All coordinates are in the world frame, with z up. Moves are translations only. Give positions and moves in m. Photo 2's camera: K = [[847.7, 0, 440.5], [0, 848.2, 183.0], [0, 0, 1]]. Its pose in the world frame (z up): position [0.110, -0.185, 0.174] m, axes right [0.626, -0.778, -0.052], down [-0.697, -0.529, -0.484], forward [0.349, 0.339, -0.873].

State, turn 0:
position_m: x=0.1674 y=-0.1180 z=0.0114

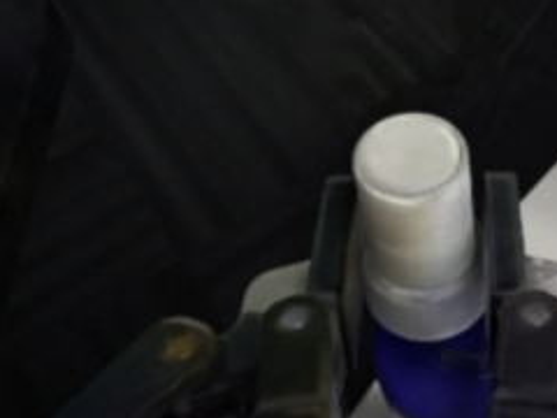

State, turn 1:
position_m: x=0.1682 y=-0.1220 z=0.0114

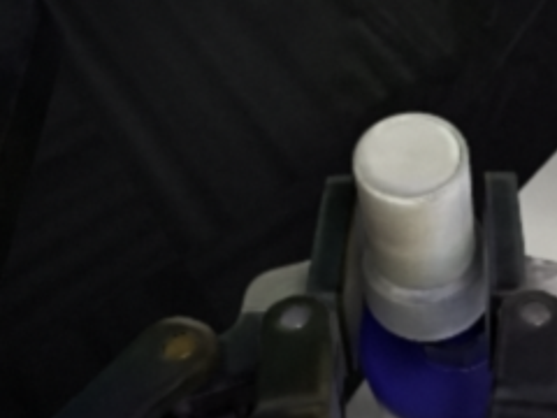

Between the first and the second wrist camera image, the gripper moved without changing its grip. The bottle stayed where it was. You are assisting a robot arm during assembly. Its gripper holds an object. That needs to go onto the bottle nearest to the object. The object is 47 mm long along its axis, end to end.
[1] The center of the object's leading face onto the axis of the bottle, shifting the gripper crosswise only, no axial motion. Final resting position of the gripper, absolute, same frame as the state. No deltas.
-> x=0.1701 y=-0.1272 z=0.0114
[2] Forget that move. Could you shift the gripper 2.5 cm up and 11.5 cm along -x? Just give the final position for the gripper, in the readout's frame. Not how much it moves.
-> x=0.0532 y=-0.1220 z=0.0364
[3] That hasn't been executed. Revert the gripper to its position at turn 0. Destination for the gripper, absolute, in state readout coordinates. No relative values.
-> x=0.1674 y=-0.1180 z=0.0114
